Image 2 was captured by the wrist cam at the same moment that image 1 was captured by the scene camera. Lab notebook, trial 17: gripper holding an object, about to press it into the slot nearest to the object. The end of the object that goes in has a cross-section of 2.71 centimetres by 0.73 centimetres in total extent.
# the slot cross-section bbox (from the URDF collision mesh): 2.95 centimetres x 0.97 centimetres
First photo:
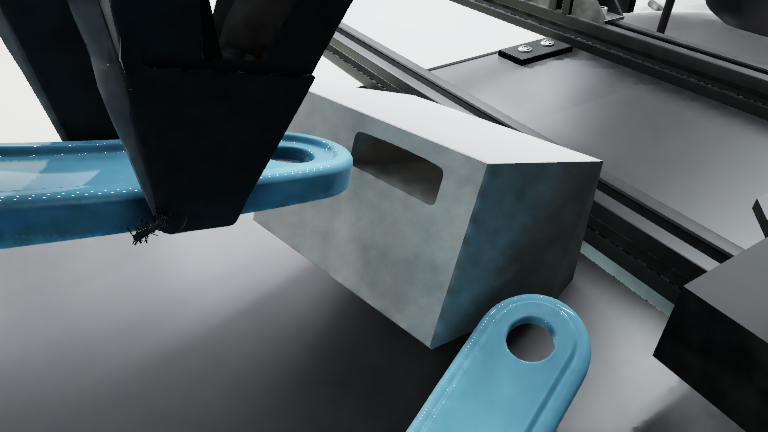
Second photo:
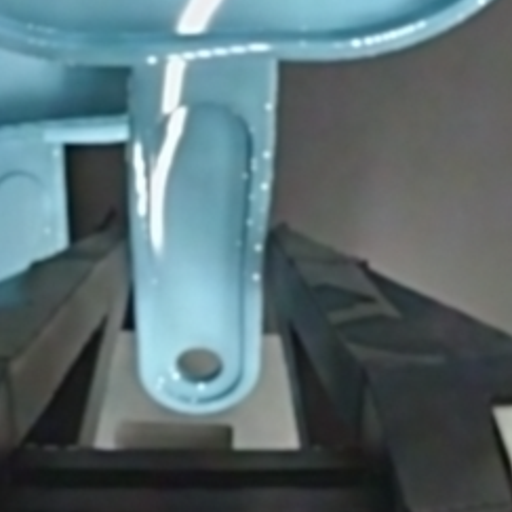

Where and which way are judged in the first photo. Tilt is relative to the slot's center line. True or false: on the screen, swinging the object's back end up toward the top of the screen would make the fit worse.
False
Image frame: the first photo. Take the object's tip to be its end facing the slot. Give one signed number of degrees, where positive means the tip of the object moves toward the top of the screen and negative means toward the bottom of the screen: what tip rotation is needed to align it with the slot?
-4
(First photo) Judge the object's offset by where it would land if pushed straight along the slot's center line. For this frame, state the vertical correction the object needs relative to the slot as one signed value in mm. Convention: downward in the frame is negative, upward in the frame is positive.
-2.2 mm
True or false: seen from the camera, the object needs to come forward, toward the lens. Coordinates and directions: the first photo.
True
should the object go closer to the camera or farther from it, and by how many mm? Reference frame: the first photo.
closer to the camera, 5.1 mm
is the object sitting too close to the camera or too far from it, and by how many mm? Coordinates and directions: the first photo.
too far from the camera, 5.1 mm
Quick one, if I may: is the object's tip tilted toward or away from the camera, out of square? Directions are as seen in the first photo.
Toward
